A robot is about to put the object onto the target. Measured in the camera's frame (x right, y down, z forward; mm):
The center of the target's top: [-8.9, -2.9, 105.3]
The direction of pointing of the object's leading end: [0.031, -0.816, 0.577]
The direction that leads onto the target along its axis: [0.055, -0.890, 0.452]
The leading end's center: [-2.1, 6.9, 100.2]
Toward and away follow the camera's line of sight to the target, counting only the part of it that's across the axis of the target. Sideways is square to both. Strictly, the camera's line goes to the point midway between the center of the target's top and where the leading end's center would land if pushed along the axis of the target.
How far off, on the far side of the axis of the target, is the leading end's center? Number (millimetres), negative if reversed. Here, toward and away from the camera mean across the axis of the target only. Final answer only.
-0.8

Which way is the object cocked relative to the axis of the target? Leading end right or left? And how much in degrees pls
left, 1°

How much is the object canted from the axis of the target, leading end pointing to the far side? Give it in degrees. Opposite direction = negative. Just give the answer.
8

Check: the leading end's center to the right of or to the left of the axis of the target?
right
